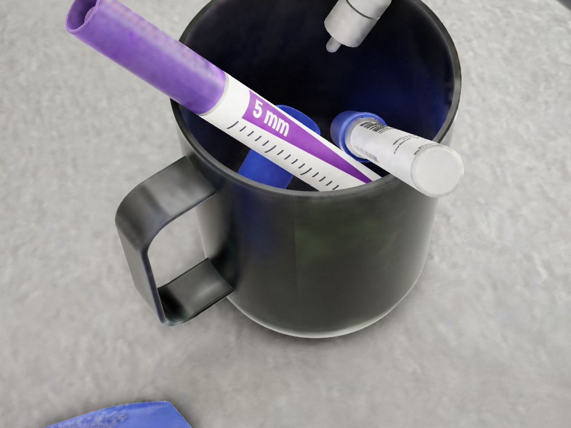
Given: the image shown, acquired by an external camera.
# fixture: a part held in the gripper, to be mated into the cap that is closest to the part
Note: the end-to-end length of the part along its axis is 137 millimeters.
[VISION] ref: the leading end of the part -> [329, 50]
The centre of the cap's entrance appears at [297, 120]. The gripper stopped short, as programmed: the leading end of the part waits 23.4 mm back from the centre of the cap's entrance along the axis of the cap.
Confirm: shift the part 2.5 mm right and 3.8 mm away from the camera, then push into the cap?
Not yet. That move goes the wrong way. Tilt the part's tail end 4.8 deg left and 11.6 deg away from the camera, pivoting on its leading end. Shift the part 2.5 mm right and 3.8 mm towards the camera. Then guide it straight in.
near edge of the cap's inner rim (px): [292, 127]
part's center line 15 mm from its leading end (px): [355, 14]
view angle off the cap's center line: 68.7 deg
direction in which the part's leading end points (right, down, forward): [-0.50, 0.63, 0.60]
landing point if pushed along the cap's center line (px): [292, 112]
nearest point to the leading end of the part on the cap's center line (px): [334, 58]
